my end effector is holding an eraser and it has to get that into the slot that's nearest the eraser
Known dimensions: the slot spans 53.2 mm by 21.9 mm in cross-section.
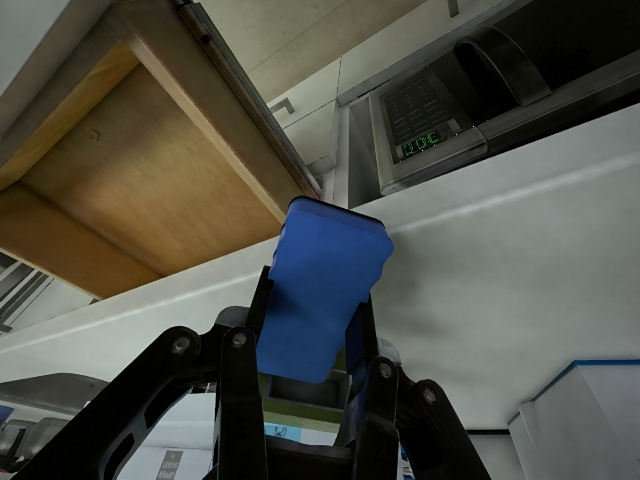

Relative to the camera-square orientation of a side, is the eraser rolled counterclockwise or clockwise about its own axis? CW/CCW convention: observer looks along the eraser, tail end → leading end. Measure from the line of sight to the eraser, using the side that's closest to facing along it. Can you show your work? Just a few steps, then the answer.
Across its leading end, its midline runs from (249, 354) to (318, 369)
Square to the camera, that would run from (251, 348) to (317, 376)
So it's rolled about 13° counterclockwise
Final answer: counterclockwise

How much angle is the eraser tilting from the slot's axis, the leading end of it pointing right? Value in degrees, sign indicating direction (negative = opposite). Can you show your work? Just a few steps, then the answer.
Leading end at (284, 362)
50 mm back along its center line: (308, 304)
If it were straight, that would be at (303, 331)
The difference has a component of 4.6 px right
At about 1.82 px/mm, that's 4.6 / 1.82 = 2.5 mm
Its tail end leans asin(2.5 / 50) = 3° that way, so its leading end points left
Final answer: -3

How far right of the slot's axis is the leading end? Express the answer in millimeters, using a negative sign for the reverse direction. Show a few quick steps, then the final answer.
Leading end at (284, 362), slot at (311, 384)
Gap along the axis ≈ 7.7 mm
Pushed straight in, it lands at (282, 366)
Its miss has a component of 30.1 px left
Scale that way ≈ 1.48 px/mm
Offset = 30.1 / 1.48 = 20.3 mm
Final answer: -20.3

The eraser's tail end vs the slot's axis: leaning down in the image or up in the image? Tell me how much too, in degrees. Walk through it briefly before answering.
Leading end at (284, 362)
50 mm back along its center line: (308, 304)
If it were straight, that would be at (303, 331)
The difference has a component of 30.4 px up in the image
At about 1.75 px/mm, that's 30.4 / 1.75 = 17.4 mm
Its tail end leans asin(17.4 / 50) = 20° that way, so its leading end points down in the image
Final answer: up, 20 deg

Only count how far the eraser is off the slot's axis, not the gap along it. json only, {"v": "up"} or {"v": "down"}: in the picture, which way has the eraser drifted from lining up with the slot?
{"v": "up"}

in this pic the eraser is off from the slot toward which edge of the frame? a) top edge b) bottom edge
a

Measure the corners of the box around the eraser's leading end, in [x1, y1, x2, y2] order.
[245, 341, 318, 385]

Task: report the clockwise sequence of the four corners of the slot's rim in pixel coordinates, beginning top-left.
(275, 359), (349, 374), (349, 410), (267, 396)

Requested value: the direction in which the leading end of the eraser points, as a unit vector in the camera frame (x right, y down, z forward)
[-0.32, 0.85, 0.42]

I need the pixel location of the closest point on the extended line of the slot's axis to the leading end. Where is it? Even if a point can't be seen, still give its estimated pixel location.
(314, 381)
